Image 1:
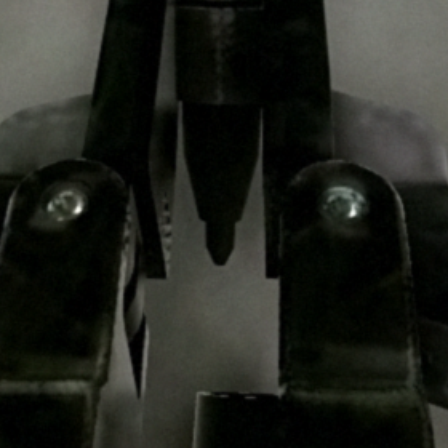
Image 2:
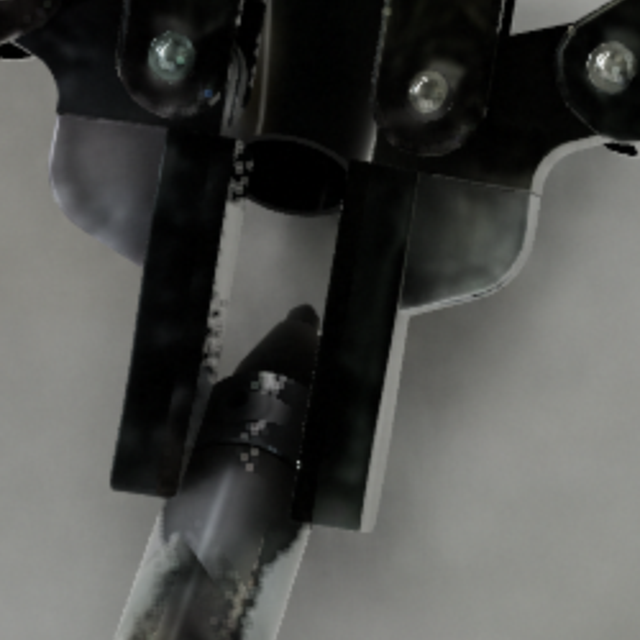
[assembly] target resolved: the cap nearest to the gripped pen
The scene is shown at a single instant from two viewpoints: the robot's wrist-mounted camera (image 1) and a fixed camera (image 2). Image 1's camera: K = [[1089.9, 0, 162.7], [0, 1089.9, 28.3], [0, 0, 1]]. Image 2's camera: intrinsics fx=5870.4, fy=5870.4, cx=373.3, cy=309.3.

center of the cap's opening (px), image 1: (256, 395)
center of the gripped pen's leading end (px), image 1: (219, 265)
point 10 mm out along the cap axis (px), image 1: (257, 317)
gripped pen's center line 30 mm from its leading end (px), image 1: (222, 48)
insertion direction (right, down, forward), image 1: [-0.04, 0.96, -0.28]
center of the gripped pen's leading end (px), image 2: (307, 307)
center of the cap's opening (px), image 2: (290, 175)
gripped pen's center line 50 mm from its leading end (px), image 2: (215, 579)
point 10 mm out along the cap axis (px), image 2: (272, 249)
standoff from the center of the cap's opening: 17 mm
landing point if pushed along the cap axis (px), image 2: (337, 183)
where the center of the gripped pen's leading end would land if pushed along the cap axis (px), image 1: (216, 393)
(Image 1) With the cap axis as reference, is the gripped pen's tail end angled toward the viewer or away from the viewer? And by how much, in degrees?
toward, 23 degrees
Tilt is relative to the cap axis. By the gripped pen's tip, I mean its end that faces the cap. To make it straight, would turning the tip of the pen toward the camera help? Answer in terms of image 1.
Yes
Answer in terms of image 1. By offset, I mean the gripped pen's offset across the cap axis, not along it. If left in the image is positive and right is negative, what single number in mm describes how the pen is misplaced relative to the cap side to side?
+5 mm
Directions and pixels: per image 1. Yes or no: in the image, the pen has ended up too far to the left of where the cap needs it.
Yes
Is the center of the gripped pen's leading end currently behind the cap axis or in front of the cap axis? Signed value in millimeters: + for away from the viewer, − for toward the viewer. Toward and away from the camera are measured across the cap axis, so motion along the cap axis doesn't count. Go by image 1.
0
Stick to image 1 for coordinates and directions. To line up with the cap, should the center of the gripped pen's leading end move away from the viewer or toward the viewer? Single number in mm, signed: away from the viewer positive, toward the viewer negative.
0
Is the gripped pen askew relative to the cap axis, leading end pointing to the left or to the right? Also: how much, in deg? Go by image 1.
0 degrees
